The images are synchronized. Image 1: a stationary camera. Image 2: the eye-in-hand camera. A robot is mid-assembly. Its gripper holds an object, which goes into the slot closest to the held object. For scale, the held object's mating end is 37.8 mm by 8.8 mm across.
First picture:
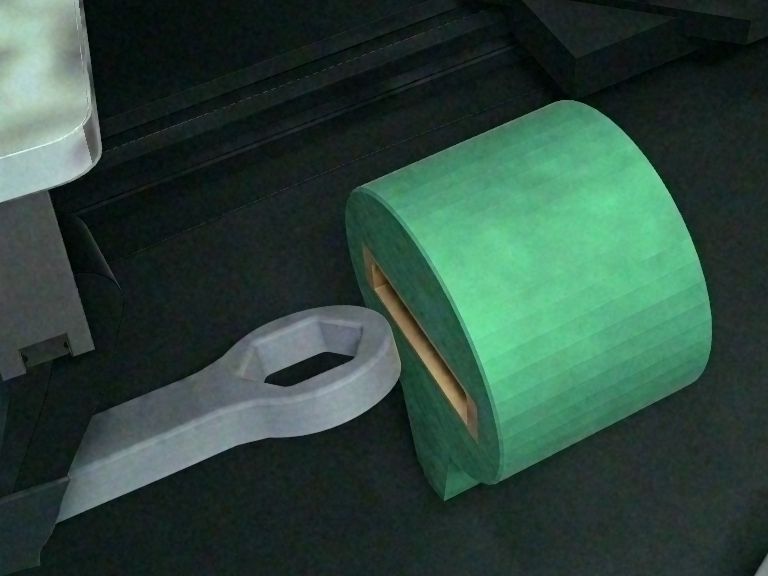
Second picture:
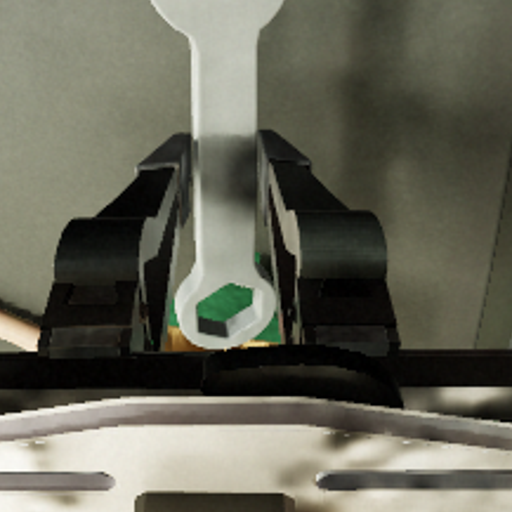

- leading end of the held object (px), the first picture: (388,332)
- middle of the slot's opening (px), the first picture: (417,338)
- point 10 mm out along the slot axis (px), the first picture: (375,358)
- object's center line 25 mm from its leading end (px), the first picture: (280,379)
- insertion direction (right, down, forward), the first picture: [0.88, -0.40, 0.24]
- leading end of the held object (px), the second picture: (227,340)
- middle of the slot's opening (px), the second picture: (215,347)
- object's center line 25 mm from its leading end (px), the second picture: (226,291)
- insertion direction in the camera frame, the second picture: [0.03, 0.91, 0.42]
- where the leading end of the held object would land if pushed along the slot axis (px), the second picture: (227,348)
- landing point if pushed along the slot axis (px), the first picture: (406,323)
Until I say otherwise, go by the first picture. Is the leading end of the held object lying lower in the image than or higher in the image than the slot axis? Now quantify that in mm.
3.7 mm higher
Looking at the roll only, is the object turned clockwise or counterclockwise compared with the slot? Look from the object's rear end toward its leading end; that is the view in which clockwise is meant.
counterclockwise
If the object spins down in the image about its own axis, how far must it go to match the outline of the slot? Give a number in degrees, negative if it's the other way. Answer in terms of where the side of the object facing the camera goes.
28
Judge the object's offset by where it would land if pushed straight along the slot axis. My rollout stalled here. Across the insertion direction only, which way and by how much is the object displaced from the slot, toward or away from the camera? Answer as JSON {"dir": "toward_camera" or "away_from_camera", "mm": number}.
{"dir": "away_from_camera", "mm": 3.0}
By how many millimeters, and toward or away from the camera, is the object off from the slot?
3.0 mm away from the camera.
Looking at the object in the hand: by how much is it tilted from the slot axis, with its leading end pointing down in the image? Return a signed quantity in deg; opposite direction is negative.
2
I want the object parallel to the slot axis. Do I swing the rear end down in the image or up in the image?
down
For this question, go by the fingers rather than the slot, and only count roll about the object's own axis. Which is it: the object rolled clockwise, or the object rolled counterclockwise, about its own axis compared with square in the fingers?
counterclockwise
